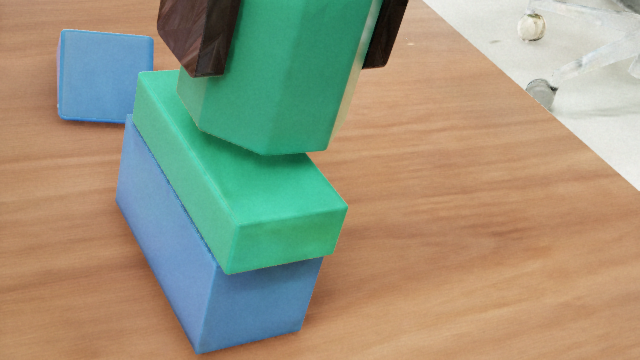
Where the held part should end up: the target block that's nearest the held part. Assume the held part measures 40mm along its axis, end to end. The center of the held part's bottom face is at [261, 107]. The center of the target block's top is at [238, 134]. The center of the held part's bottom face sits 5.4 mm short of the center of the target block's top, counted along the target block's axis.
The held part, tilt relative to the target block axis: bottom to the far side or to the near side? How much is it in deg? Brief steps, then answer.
If it were straight, the held part would be seen about 59° from end-on
It's seen about 59° from end-on
Its rear end leans 59 - 59 = 0°
Answer: 0°
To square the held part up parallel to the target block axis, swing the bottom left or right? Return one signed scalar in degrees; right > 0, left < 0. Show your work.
Bottom at [261, 107]
20 mm back along its center line: [280, 33]
If it were straight, that would be at [279, 33]
The difference has a component of 0.7 px right
At about 4.45 px/mm, that's 0.7 / 4.45 = 0.2 mm
Its rear end leans asin(0.2 / 20) = 1° that way, so its bottom points left
Answer: 1
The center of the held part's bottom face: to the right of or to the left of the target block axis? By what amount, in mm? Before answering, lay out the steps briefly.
Bottom at [261, 107], target block at [238, 134]
Gap along the axis ≈ 5.4 mm
Pushed straight on, it lands at [257, 126]
Its miss has a component of 16.6 px right
Scale that way ≈ 4.2 px/mm
Offset = 16.6 / 4.2 = 4.0 mm
Answer: right, 4.0 mm
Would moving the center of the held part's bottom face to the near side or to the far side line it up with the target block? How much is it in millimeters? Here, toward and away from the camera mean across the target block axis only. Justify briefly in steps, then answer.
Bottom at [261, 107], target block at [238, 134]
Gap along the axis ≈ 5.4 mm
Pushed straight on, it lands at [257, 126]
Its miss has a component of 12.7 px to the far side
Scale that way ≈ 2.28 px/mm
Offset = 12.7 / 2.28 = 5.6 mm
Answer: near side, 5.6 mm
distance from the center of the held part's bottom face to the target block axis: 6.8 mm
